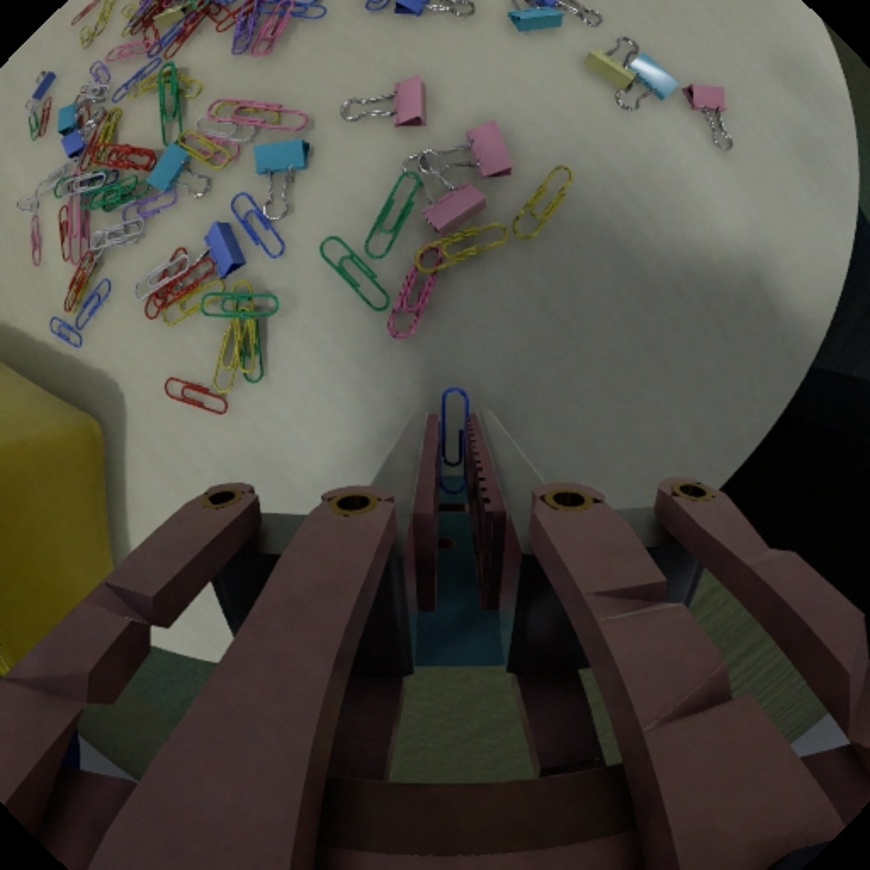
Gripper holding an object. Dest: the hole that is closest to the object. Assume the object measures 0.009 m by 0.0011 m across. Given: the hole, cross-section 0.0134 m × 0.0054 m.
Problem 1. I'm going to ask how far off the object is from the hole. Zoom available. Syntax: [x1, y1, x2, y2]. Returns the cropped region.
[350, 410, 520, 580]
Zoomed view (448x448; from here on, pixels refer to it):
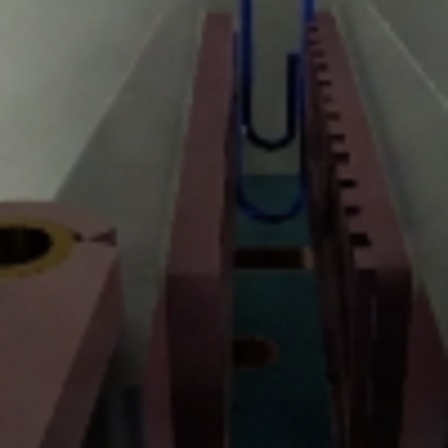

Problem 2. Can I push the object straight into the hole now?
Not yet. Swing the object's rear end 10° to the far side, pivoting on its leading end. Turn it 7° counterclockwise, as seen from its rear end. Move the object 2.3 mm left. Then push it straight in.
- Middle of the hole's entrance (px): (249, 257)
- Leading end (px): (270, 221)
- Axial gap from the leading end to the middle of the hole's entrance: 4.6 mm
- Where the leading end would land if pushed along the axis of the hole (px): (269, 257)
